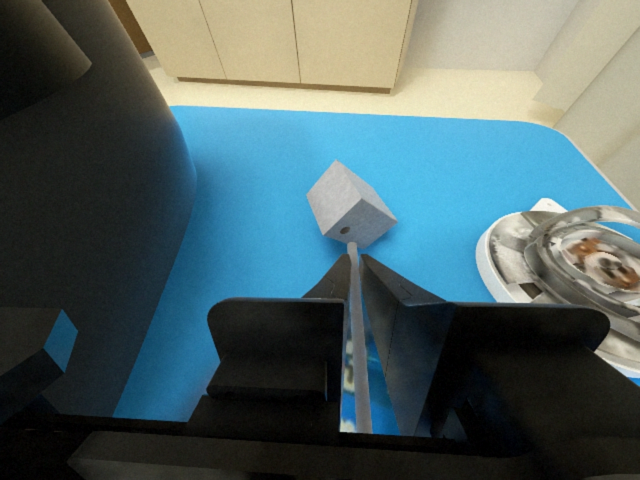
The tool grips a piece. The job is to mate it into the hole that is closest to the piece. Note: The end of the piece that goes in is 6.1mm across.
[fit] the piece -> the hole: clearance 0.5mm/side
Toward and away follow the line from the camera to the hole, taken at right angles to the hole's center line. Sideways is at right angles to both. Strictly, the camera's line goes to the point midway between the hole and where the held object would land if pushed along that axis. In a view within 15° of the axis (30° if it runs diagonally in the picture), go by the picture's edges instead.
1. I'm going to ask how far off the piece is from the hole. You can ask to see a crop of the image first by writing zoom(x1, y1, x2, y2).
zoom(300, 200, 400, 300)
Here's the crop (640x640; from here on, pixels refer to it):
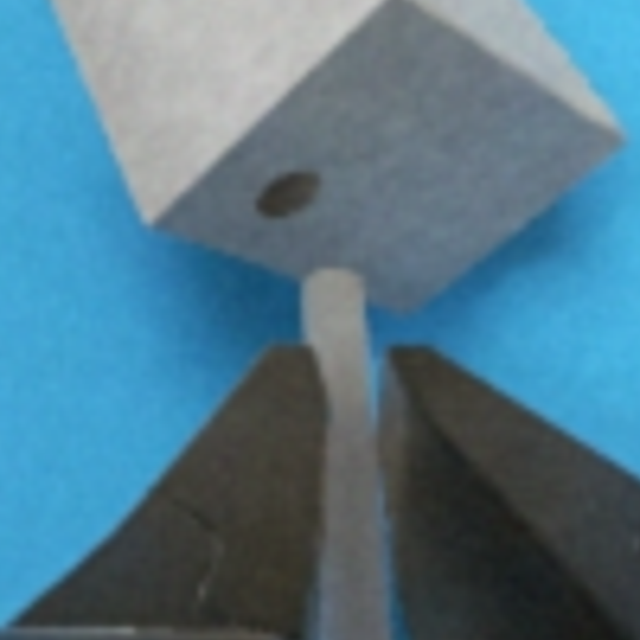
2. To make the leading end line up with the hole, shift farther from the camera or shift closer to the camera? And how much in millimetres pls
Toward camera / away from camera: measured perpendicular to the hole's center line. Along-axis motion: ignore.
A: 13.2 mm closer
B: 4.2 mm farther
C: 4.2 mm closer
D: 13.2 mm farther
C
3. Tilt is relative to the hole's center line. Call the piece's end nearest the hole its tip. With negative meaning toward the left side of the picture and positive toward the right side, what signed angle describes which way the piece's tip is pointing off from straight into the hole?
+18.9°
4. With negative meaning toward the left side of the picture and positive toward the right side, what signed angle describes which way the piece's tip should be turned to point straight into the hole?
-18.9°
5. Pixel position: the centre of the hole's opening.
(289, 194)
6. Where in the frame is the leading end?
(331, 282)
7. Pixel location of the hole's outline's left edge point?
(257, 211)
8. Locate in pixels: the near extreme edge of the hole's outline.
(279, 176)
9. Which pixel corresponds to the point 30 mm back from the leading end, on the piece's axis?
(352, 573)
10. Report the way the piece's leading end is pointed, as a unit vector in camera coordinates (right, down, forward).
[0.03, -0.82, 0.57]
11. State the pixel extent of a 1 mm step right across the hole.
10.0
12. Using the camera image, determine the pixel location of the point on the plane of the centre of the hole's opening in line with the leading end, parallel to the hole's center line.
(297, 216)
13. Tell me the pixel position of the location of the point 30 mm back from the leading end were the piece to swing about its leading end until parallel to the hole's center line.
(470, 552)
